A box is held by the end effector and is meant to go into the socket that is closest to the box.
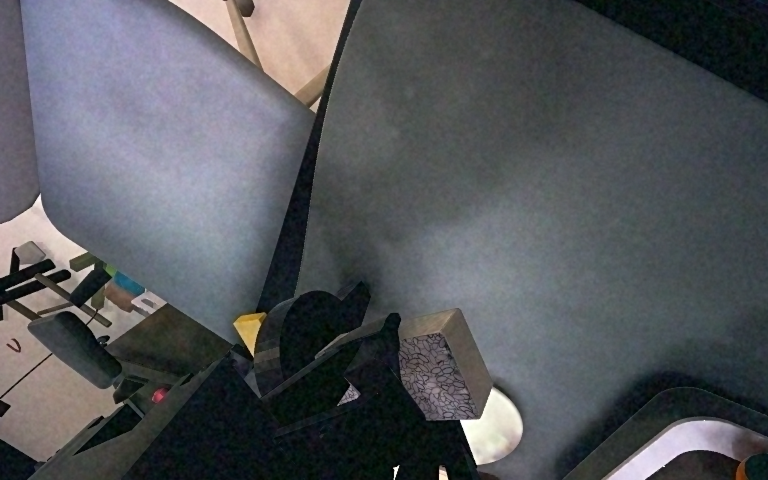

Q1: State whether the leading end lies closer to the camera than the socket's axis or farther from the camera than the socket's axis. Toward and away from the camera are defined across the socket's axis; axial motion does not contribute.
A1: Closer

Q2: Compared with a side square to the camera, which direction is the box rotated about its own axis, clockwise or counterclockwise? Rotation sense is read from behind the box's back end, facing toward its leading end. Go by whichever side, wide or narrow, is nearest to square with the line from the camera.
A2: Counterclockwise

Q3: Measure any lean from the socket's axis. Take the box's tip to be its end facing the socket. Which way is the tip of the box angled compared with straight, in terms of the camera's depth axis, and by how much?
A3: Away from the camera, 7°

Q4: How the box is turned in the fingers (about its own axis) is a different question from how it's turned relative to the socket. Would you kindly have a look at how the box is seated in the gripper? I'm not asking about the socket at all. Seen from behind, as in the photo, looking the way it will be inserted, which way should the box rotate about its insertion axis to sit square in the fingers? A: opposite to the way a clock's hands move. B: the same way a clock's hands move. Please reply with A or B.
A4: A

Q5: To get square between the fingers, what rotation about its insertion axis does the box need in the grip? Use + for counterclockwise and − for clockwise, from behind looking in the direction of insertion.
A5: 14°

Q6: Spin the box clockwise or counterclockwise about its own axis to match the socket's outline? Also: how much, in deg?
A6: Counterclockwise, 14°

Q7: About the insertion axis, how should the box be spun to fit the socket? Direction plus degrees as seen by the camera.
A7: CCW 14°
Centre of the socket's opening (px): (330, 352)
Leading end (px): (341, 376)
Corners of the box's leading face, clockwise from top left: (312, 356), (339, 334), (367, 395), (344, 422)
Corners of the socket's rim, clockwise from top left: (320, 313), (354, 362), (340, 393), (301, 340)
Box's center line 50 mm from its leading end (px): (421, 366)
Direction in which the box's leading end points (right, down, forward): [-0.77, 0.31, 0.56]
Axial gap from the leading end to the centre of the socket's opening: 8.5 mm
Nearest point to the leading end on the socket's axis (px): (342, 349)
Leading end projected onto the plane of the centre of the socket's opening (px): (329, 379)
